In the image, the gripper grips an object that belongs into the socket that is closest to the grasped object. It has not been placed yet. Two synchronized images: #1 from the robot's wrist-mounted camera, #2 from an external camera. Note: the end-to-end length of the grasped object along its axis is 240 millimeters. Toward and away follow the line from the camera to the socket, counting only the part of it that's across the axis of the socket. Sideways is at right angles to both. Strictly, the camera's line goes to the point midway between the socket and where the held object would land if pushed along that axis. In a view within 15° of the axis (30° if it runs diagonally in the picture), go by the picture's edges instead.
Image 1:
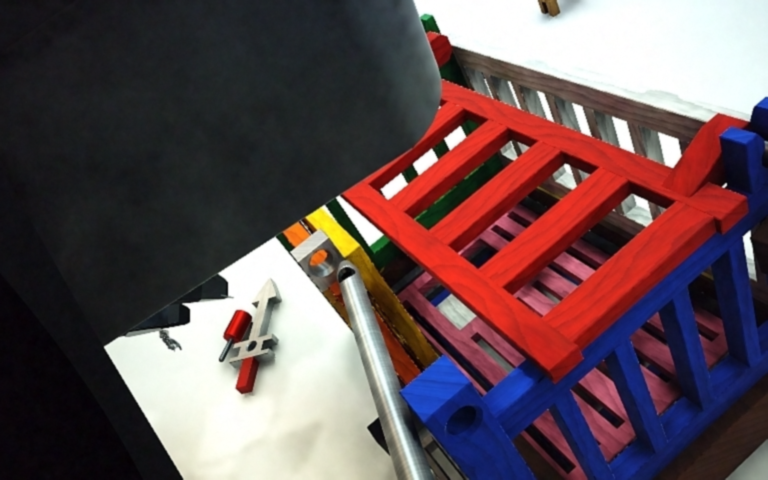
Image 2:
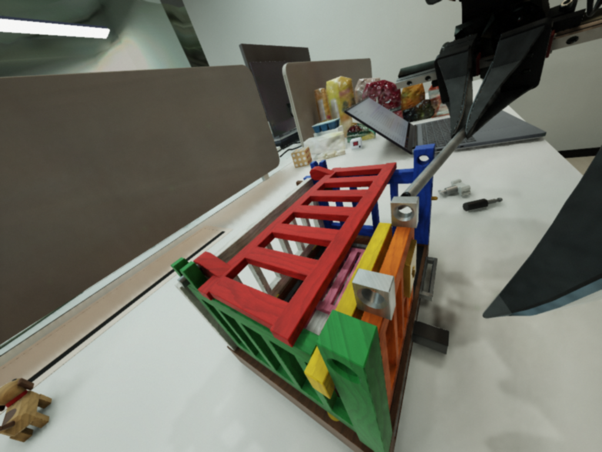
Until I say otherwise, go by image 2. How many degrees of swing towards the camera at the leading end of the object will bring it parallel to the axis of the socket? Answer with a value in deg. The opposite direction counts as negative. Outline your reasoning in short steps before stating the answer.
Leading end at x=398, y=207
50 mm back along its center line: x=428, y=172
If it were straight, that would be at x=411, y=176
The difference has a component of 8.5 px closer to the camera
At about 1.25 px/mm, that's 8.5 / 1.25 = 6.8 mm
Its back end leans asin(6.8 / 50) = 8° that way, so its leading end points farther from the camera
Final answer: 8
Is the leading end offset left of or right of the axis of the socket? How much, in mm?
3.9 mm left
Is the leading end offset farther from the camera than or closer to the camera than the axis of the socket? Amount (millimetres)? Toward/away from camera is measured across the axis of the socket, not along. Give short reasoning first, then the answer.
Image 2: leading end at x=398, y=207, socket at x=405, y=206
Image 1: leading end at x=345, y=265, socket at x=323, y=262
Let g be the gap along the axis, d the offset away from image 2's camera, and s the offset to the right in image 2
s ≈ -3.9 mm
In image 2 it looks -1.6 mm out along the axis: 0.53 g - 0.85 d - 0.02 s = -1.6
In image 1 it looks 5.8 mm out along the axis: 0.58 g + 0.79 d + 0.21 s = 5.8
Solving: g = 4.7 mm, d = 4.9 mm
Final answer: 4.9 mm farther
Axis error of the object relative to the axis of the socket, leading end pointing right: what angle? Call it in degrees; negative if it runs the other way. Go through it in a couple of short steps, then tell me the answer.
Leading end at x=398, y=207
50 mm back along its center line: x=428, y=172
If it were straight, that would be at x=411, y=176
The difference has a component of 14.7 px right
At about 1.4 px/mm, that's 14.7 / 1.4 = 10.5 mm
Its back end leans asin(10.5 / 50) = 12° that way, so its leading end points left
Final answer: -12
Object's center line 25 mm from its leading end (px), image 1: x=359, y=307
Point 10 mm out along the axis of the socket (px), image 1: x=334, y=275
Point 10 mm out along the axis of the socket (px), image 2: x=408, y=198
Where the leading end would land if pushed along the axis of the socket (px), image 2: x=396, y=211
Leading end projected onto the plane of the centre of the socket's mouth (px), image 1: x=339, y=259
